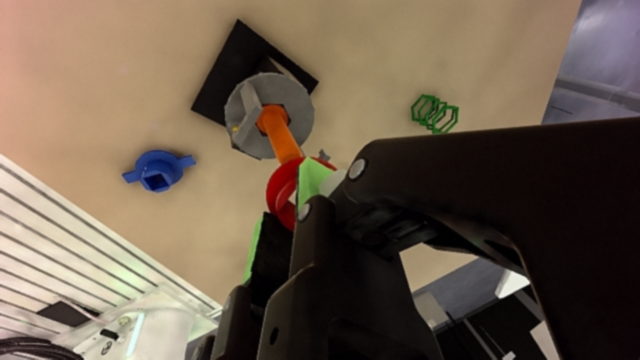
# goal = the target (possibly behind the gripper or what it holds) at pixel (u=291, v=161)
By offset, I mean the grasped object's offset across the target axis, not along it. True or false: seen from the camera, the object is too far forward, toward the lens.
False

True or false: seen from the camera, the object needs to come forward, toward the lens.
True

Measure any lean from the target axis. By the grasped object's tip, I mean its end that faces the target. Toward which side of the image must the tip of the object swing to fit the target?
Left

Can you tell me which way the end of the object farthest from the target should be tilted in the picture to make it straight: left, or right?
Right

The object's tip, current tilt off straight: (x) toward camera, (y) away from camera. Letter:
y

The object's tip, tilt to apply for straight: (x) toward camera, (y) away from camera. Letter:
x
